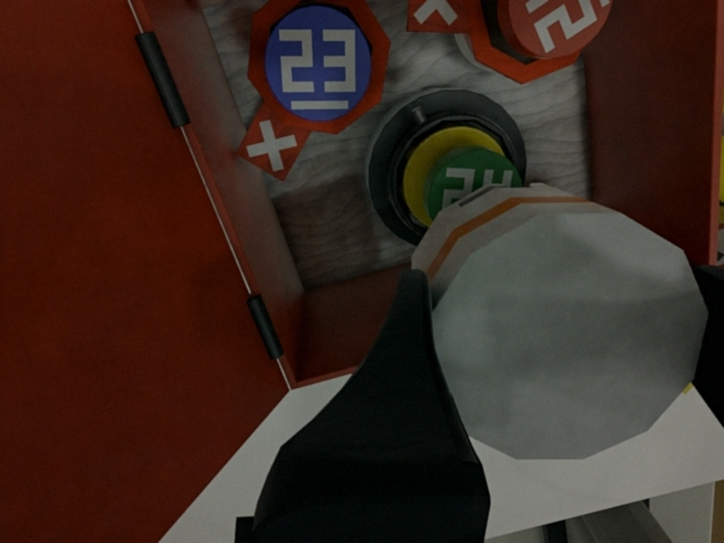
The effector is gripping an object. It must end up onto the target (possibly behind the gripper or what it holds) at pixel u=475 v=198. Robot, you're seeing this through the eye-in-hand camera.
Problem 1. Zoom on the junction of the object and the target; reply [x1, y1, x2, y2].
[340, 40, 670, 370]
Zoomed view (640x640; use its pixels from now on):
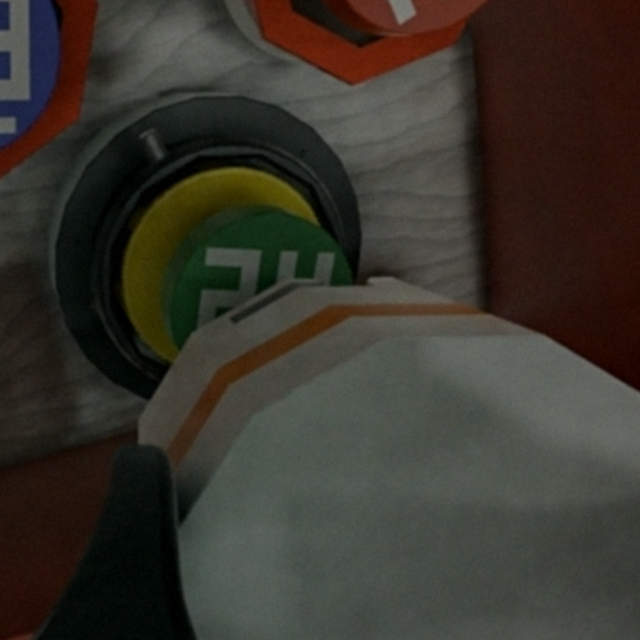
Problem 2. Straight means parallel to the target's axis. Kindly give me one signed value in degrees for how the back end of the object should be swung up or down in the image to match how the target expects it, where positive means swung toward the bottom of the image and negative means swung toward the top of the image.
+5.4°
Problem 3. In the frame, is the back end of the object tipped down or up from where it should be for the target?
up
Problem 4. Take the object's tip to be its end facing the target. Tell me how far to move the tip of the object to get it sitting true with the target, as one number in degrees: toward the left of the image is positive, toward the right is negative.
5.3°
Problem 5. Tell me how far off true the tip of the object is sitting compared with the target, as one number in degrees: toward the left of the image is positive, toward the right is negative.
-5.3°
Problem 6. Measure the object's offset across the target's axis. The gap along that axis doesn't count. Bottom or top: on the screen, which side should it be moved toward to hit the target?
top
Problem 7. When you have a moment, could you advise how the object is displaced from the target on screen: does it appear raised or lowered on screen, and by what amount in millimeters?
Lowered, 21.9 mm
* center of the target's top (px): (262, 307)
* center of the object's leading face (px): (323, 464)
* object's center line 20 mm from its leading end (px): (360, 508)
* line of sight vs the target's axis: 22.8 degrees
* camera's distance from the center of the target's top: 17.0 cm
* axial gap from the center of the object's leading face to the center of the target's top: 19.7 mm
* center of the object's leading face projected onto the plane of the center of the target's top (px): (285, 421)
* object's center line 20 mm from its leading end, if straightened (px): (370, 520)
